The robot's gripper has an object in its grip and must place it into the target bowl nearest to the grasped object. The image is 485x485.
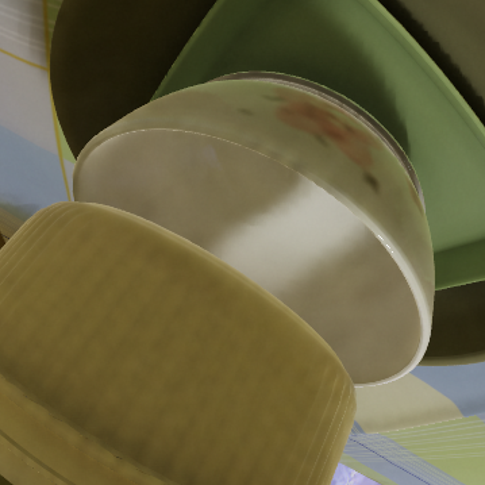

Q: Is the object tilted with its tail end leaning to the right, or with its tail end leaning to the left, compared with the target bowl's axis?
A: left

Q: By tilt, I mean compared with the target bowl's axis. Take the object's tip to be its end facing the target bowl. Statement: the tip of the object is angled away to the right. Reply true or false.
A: true

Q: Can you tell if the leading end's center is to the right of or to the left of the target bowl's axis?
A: left

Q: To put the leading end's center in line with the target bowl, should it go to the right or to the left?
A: right

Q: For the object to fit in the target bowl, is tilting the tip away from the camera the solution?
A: Yes

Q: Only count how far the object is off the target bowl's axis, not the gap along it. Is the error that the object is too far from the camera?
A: No

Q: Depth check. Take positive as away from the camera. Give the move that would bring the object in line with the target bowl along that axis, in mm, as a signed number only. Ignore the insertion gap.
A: +6

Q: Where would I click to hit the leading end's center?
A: (203, 301)

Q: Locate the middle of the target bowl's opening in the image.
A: (233, 283)

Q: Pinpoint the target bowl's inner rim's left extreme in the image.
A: (76, 196)

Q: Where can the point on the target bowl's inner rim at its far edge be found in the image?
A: (201, 333)

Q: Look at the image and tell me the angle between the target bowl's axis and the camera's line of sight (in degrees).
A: 64°

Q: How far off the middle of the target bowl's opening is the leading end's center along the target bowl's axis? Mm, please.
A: 13 mm

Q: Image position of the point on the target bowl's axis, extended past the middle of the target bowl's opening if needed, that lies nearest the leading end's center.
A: (214, 316)

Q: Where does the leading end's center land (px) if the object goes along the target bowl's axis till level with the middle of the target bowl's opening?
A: (223, 267)

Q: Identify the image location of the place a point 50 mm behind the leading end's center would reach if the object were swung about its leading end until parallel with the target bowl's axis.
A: (116, 457)
